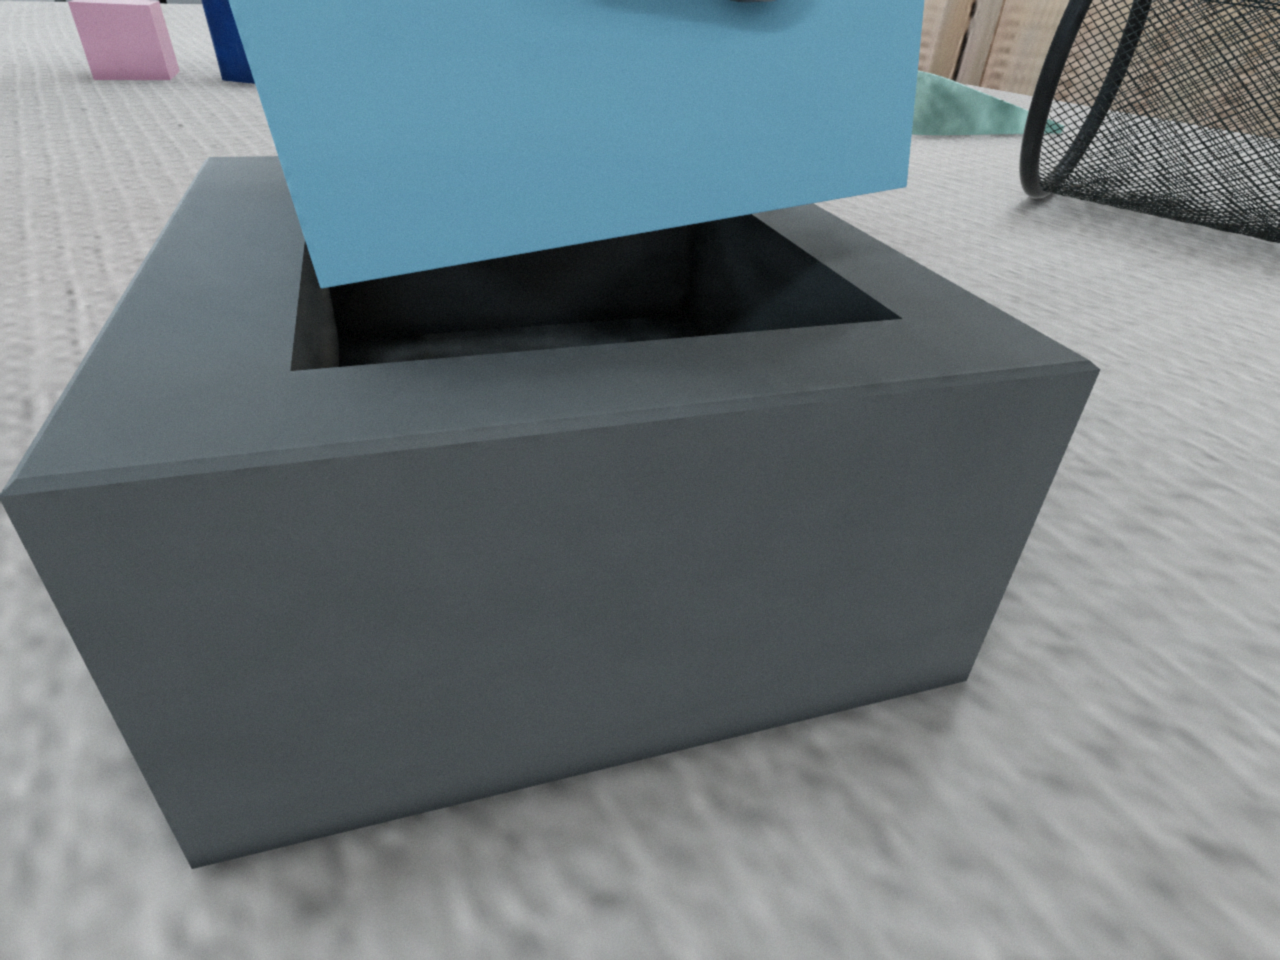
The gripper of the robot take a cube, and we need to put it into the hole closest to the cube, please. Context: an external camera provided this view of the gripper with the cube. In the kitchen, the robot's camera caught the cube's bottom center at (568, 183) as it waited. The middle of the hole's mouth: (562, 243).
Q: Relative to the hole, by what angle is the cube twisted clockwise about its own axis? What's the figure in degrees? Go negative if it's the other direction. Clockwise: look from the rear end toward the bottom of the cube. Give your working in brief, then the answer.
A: Across its bottom, its midline runs from (325, 220) to (779, 150)
Matched to the hole, that would run from (325, 219) to (781, 151)
So it's rolled about 1° anticlockwise
=> -1

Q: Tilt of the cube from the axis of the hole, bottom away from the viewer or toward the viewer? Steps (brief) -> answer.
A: Bottom at (568, 183)
10 mm back along its center line: (554, 79)
If it were straight, that would be at (567, 79)
The difference has a component of 0.7 px away from the viewer
At about 1.38 px/mm, that's 0.7 / 1.38 = 0.5 mm
Its rear end leans asin(0.5 / 10) = 3° that way, so its bottom points toward the viewer
=> Toward

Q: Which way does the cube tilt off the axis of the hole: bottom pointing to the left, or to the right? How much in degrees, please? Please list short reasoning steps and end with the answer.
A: Bottom at (568, 183)
10 mm back along its center line: (554, 79)
If it were straight, that would be at (567, 79)
The difference has a component of 13.2 px to the left
At about 10.0 px/mm, that's 13.2 / 10.0 = 1.3 mm
Its rear end leans asin(1.3 / 10) = 7° that way, so its bottom points to the right
=> 7° right

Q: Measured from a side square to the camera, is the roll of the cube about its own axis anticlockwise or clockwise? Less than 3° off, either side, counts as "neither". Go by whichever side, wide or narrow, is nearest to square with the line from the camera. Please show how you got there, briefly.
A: Across its bottom, its midline runs from (325, 220) to (779, 150)
Square to the camera, that would run from (332, 209) to (797, 157)
So it's rolled about 12° anticlockwise
=> Anticlockwise
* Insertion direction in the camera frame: [-0.05, 0.82, 0.56]
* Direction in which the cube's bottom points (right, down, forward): [0.09, 0.84, 0.53]
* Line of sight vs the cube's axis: 80°
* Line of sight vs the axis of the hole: 73°
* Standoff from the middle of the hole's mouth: 6.3 mm
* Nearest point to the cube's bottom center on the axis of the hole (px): (562, 184)
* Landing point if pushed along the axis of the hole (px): (568, 241)
